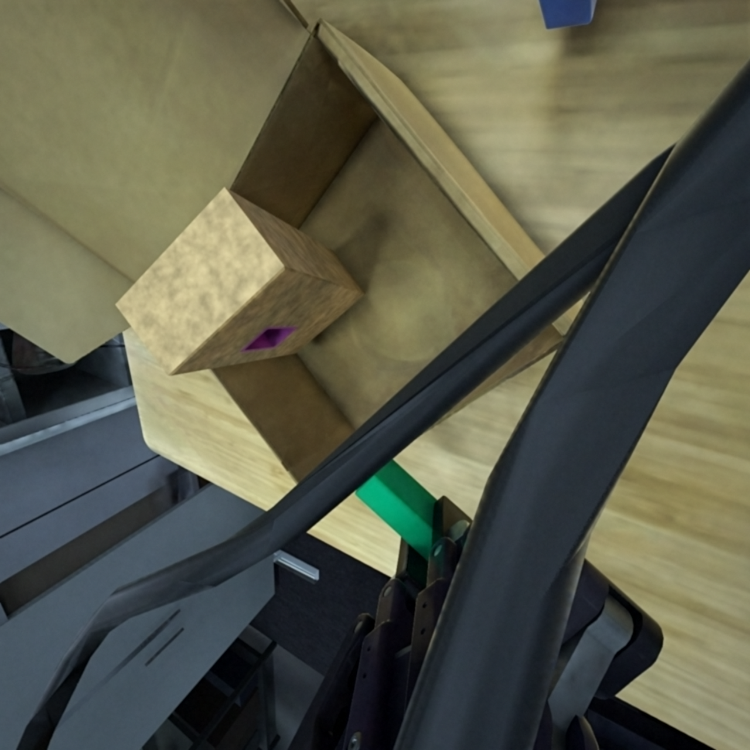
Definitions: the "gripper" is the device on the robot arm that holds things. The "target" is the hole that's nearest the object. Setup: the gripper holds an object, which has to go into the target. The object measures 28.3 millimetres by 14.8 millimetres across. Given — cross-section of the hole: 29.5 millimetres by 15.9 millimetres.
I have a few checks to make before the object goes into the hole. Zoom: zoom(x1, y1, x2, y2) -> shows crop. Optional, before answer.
zoom(120, 210, 500, 590)
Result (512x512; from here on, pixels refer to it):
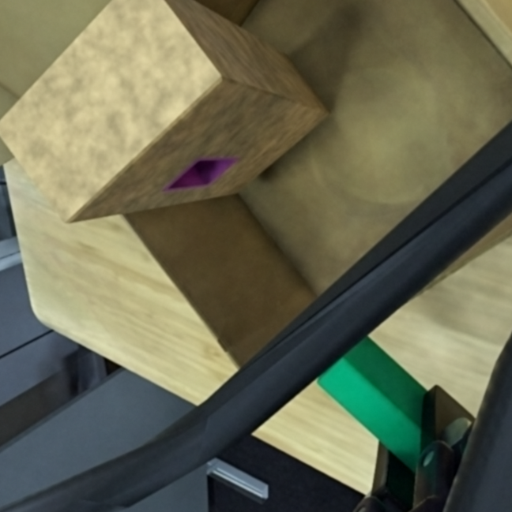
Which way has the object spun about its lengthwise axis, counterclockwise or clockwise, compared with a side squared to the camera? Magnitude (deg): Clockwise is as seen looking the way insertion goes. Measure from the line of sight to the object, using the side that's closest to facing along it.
Counterclockwise, 28°
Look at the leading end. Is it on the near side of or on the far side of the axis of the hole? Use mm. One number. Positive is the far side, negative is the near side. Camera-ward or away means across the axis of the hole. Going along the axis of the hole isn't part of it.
4.8
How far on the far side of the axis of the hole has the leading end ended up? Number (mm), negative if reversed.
4.8
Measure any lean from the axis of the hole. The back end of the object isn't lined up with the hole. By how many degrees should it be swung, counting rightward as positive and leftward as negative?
-10°
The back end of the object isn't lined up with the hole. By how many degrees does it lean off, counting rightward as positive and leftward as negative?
+10°
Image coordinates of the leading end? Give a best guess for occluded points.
(336, 351)
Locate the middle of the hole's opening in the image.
(203, 173)
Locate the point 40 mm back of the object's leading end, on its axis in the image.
(415, 423)
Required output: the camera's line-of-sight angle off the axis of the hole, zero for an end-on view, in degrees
75°
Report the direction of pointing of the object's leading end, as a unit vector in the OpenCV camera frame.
[-0.74, -0.68, -0.01]
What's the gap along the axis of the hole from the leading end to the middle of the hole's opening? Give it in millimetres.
82.6 mm
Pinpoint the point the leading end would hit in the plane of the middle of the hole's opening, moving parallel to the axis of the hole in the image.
(205, 176)
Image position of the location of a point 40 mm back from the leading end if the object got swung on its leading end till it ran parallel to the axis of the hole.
(401, 437)
